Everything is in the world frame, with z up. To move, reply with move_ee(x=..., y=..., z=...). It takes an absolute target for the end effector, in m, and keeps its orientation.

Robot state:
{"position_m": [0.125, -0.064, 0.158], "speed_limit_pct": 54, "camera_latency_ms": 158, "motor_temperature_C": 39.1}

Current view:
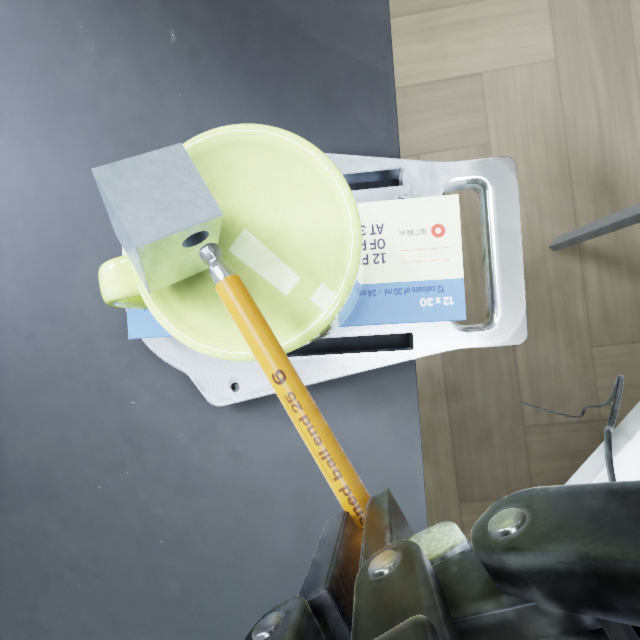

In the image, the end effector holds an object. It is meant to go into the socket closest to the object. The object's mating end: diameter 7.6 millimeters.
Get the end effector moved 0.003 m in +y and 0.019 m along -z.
move_ee(x=0.125, y=-0.061, z=0.139)
